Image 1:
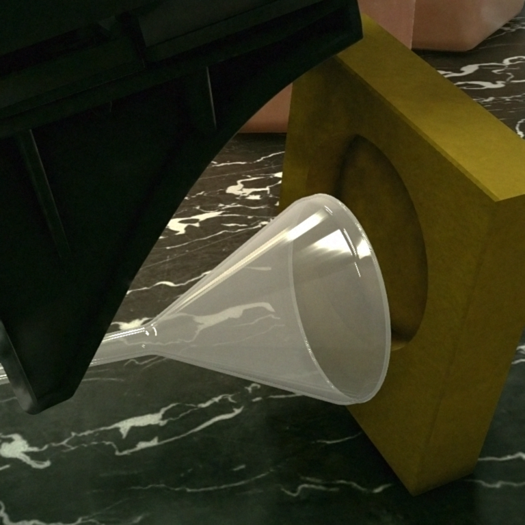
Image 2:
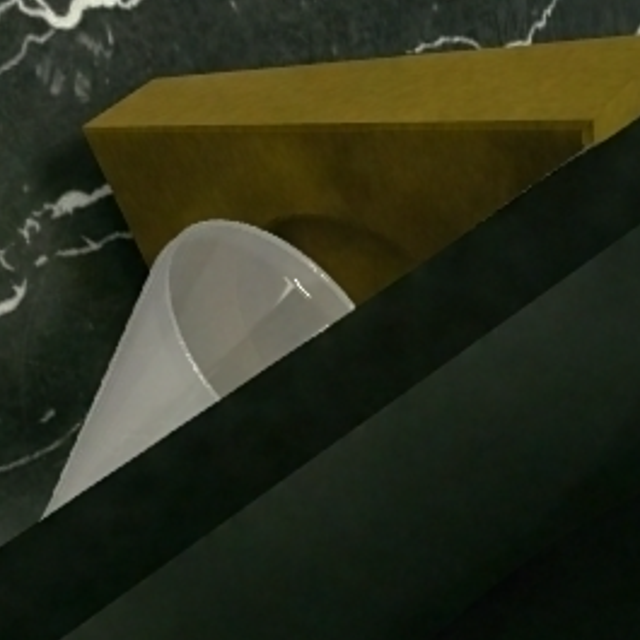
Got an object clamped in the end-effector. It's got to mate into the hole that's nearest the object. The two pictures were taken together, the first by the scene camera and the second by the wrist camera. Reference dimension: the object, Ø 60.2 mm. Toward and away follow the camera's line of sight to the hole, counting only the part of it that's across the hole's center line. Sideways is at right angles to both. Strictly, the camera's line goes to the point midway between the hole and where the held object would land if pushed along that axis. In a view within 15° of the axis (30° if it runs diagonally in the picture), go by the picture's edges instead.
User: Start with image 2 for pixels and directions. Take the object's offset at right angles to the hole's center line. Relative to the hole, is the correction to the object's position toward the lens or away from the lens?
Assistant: Toward the lens
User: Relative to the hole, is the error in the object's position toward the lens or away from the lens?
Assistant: Away from the lens
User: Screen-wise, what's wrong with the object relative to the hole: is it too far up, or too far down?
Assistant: It's too far up on the screen.
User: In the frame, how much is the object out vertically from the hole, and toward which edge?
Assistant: 12.4 mm, toward the top edge
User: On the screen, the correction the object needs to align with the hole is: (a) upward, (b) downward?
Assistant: (b) downward
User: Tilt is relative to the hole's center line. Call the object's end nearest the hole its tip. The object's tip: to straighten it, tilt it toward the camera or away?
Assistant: Toward, by 3.2°.
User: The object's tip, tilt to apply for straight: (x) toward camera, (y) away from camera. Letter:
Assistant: x
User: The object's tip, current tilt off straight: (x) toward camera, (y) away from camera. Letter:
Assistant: y
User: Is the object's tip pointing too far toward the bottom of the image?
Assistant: Yes
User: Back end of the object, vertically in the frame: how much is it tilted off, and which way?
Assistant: 2.3°, up
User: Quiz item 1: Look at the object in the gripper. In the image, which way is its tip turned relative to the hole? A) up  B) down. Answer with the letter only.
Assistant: B
